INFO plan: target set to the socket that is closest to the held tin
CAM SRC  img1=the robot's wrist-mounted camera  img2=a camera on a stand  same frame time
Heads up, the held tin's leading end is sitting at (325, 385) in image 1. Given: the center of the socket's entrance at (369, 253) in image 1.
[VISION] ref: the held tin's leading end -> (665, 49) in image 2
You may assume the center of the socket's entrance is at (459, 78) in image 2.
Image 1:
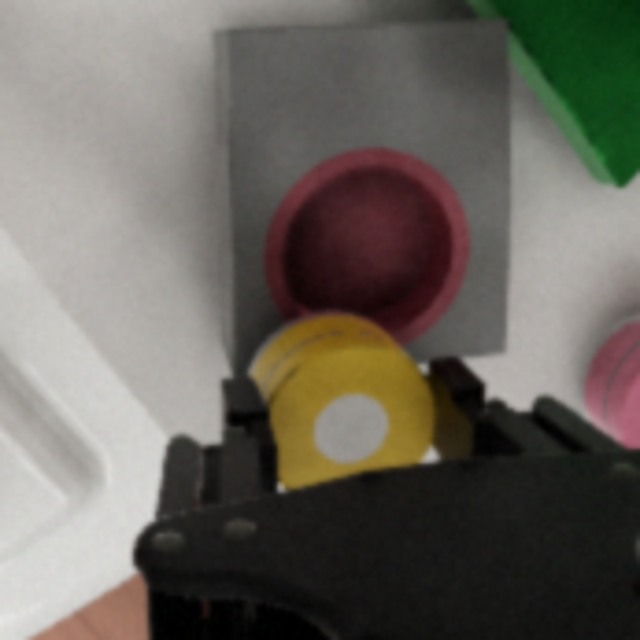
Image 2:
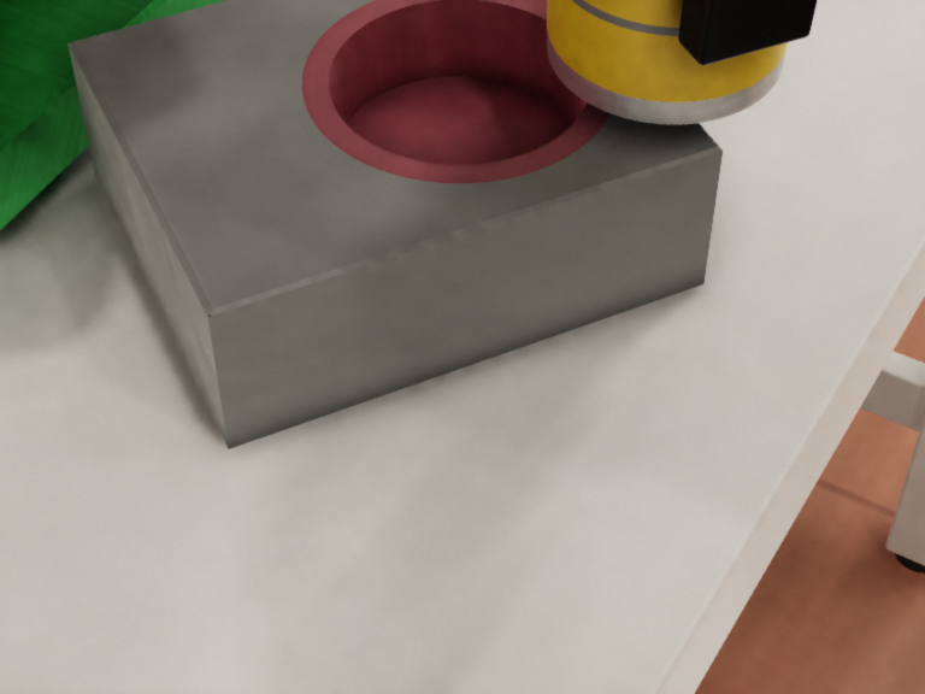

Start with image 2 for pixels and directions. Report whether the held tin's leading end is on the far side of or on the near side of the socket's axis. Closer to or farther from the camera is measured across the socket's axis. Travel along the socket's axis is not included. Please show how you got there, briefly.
Image 2: leading end at (665, 49), socket at (459, 78)
Image 1: leading end at (325, 385), socket at (369, 253)
Let g be the gap along the axis, d the offset away from image 2's camera, and s the offset to the right in image 2
s ≈ 32.4 mm
In image 2 it looks 4.5 mm out along the axis: 0.78 g + 0.62 d - 0.05 s = 4.5
In image 1 it looks 12.7 mm out along the axis: 0.34 g + 0.92 d + 0.21 s = 12.7
Solving: g = 3.9 mm, d = 5.0 mm
=> far side

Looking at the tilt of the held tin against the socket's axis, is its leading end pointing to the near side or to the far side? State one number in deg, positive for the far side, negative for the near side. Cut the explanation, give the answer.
0

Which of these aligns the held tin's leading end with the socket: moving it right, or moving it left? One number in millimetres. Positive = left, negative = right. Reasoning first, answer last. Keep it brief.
Leading end at (665, 49), socket at (459, 78)
Gap along the axis ≈ 3.7 mm
Pushed straight in, it lands at (663, 67)
Its miss has a component of 202.7 px right
Scale that way ≈ 6.25 px/mm
Offset = 202.7 / 6.25 = 32.4 mm
=> 32.4
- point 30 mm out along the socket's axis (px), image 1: (407, 285)
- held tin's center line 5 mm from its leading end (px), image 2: (667, 23)
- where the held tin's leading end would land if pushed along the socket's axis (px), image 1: (321, 380)
